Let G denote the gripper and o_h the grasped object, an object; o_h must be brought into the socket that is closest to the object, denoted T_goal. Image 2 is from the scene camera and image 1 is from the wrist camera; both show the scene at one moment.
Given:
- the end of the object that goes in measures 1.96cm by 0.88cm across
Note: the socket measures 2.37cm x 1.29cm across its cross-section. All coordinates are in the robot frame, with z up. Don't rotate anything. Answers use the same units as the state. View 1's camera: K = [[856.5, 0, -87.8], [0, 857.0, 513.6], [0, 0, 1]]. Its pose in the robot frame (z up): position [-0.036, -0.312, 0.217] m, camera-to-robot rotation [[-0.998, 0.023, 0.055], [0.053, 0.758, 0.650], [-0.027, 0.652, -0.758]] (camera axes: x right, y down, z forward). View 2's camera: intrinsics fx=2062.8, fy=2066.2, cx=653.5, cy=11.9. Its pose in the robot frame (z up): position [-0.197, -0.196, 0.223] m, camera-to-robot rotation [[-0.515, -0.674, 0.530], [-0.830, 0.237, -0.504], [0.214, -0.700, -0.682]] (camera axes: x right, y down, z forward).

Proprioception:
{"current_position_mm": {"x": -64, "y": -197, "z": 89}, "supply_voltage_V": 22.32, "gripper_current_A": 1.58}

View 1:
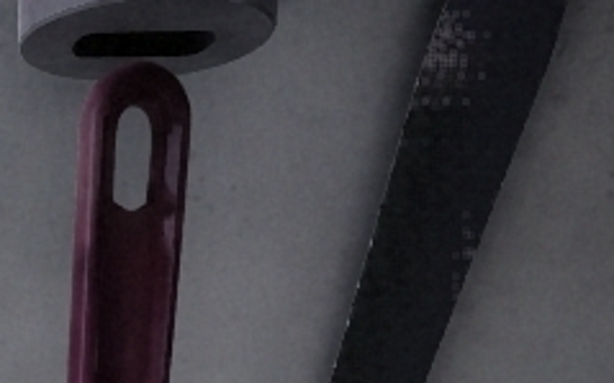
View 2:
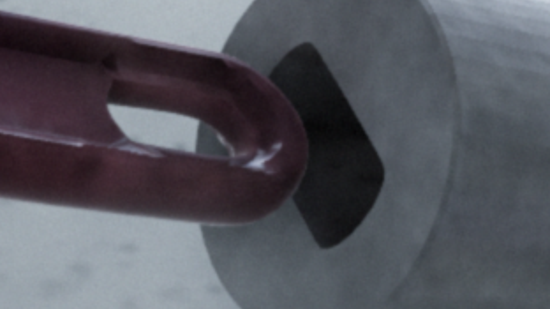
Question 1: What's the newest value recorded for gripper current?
1.58 A
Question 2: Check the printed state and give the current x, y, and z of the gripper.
{"x": -64, "y": -197, "z": 89}
